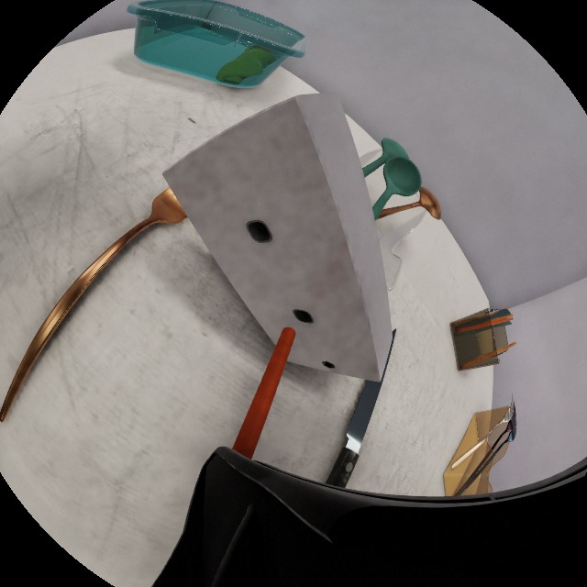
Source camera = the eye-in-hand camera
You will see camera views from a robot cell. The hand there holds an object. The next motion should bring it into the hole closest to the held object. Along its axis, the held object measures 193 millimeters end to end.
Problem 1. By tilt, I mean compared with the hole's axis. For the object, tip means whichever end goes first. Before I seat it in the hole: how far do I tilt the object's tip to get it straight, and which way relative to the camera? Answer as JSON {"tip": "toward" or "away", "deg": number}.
{"tip": "toward", "deg": 4}

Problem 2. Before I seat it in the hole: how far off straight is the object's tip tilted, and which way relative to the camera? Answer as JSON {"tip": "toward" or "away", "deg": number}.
{"tip": "away", "deg": 4}

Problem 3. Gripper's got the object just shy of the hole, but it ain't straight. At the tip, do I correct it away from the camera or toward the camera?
Toward

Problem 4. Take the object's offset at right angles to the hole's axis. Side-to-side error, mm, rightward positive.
-2.0 mm

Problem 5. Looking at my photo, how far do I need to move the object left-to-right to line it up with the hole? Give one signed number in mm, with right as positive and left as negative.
+2.0 mm

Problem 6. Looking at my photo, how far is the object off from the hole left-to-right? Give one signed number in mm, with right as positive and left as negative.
-2.0 mm

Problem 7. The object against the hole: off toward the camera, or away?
toward the camera

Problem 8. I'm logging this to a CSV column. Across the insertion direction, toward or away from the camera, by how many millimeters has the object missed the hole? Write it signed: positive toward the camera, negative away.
2.9

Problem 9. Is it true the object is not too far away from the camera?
Yes

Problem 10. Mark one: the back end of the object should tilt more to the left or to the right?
left

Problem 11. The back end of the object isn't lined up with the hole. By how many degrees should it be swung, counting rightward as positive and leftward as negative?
-7°
